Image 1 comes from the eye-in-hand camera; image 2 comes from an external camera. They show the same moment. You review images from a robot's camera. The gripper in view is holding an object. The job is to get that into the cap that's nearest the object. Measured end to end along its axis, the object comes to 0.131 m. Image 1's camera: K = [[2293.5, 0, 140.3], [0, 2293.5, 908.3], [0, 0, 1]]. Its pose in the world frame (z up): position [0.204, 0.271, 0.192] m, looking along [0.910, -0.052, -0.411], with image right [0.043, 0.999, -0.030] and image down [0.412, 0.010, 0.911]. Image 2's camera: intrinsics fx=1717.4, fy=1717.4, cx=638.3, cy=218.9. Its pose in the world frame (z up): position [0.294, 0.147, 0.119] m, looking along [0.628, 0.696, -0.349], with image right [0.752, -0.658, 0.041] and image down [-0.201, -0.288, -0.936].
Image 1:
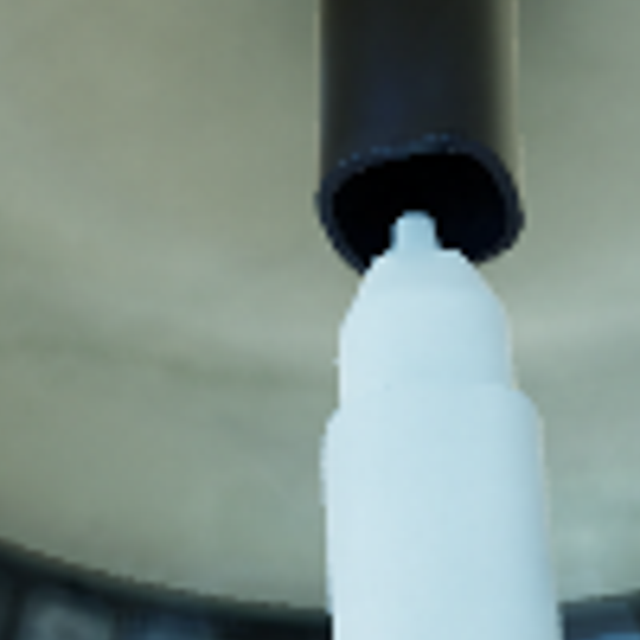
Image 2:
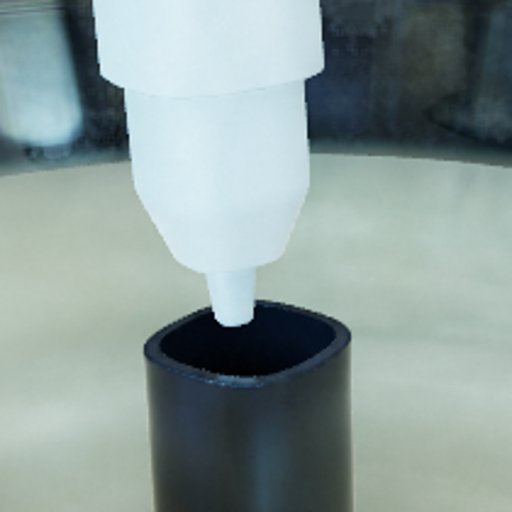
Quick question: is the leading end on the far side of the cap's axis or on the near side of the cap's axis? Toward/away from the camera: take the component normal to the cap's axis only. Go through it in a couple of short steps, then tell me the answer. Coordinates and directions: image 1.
Image 1: leading end at [413, 220], cap at [420, 213]
Image 2: leading end at [235, 324], cap at [248, 340]
Let g be the gap along the axis, d the offset away from image 1's camera, and s the offset to the right in image 1
s ≈ -0.6 mm
In image 1 it looks 0.6 mm out along the axis: 0.75 g + 0.66 d = 0.6
In image 2 it looks -1.2 mm across the axis (right is positive): 0.84 d - 0.54 s = -1.2
Solving: g = 2.4 mm, d = -1.8 mm
=> near side
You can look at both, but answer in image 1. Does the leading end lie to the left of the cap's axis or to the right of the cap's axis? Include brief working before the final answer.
Leading end at [413, 220], cap at [420, 213]
Gap along the axis ≈ 2.4 mm
Pushed straight in, it lands at [412, 199]
Its miss has a component of 7.2 px left
Scale that way ≈ 11.18 px/mm
Offset = 7.2 / 11.18 = 0.6 mm
=> left
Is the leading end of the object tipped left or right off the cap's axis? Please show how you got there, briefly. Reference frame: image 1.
Leading end at [413, 220]
30 mm back along its center line: [434, 496]
If it were straight, that would be at [419, 501]
The difference has a component of 14.5 px right
At about 12.01 px/mm, that's 14.5 / 12.01 = 1.2 mm
Its back end leans asin(1.2 / 30) = 2° that way, so its leading end points left
=> left
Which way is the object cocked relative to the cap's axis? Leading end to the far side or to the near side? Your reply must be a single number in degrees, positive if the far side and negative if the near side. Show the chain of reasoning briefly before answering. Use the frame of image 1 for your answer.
If it were straight, the object would be seen about 49° from end-on
It's seen about 48° from end-on
Its back end leans 49 - 48 = 1° to the near side, so its leading end points to the far side
=> +1
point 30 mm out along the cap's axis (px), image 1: [427, 490]
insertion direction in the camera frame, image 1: [0.03, -0.91, 0.41]
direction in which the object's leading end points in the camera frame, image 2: [0.00, 0.94, 0.33]
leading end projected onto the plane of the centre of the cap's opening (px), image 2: [236, 347]
